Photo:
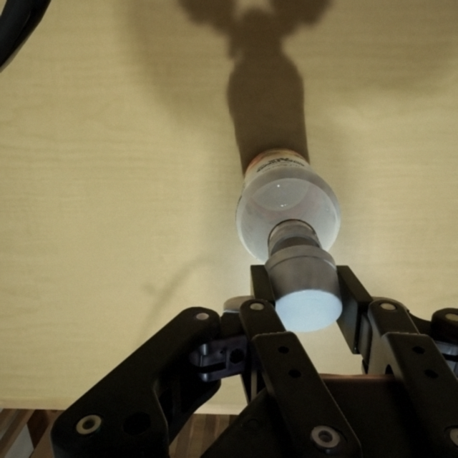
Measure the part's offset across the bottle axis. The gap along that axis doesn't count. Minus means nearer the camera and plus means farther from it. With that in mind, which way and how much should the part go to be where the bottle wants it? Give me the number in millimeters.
-0.9 mm
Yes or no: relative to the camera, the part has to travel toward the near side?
Yes
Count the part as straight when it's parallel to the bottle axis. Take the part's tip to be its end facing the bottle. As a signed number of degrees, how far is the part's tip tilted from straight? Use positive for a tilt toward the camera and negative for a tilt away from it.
+23.6°
